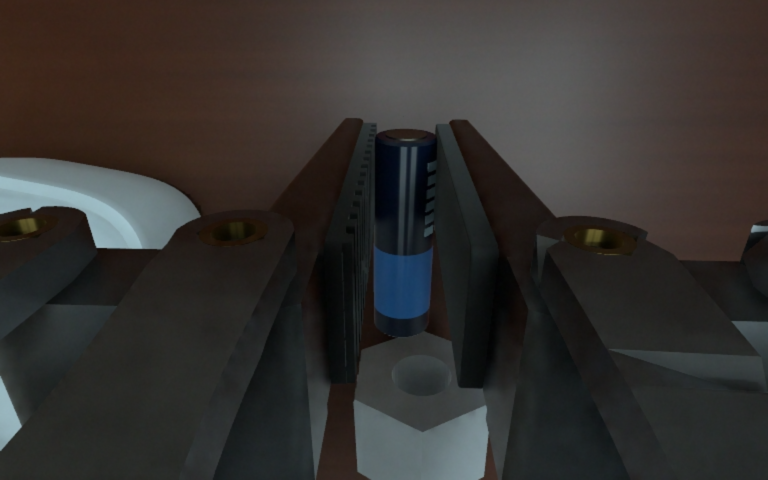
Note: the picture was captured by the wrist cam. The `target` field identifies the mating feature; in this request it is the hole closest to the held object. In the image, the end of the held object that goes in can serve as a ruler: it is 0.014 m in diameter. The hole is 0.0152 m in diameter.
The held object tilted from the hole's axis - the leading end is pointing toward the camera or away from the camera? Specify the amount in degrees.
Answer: 1° toward

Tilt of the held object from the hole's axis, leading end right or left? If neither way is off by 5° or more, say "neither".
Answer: neither

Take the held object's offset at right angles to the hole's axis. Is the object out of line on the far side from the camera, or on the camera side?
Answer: On the far side from the camera, 5.9 mm.

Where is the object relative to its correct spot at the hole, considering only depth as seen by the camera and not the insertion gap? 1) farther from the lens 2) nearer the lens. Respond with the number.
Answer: 1

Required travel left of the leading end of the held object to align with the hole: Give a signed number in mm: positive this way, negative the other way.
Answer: -5.3

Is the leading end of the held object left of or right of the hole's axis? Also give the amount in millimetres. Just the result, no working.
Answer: 5.3 mm left
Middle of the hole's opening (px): (421, 374)
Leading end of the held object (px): (401, 326)
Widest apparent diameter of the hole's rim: 60 px
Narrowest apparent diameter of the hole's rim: 41 px
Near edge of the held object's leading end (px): (400, 342)
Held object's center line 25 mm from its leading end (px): (403, 239)
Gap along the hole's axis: 10.4 mm
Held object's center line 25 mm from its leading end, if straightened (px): (400, 240)
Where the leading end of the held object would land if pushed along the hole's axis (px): (401, 358)
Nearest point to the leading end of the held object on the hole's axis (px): (422, 341)
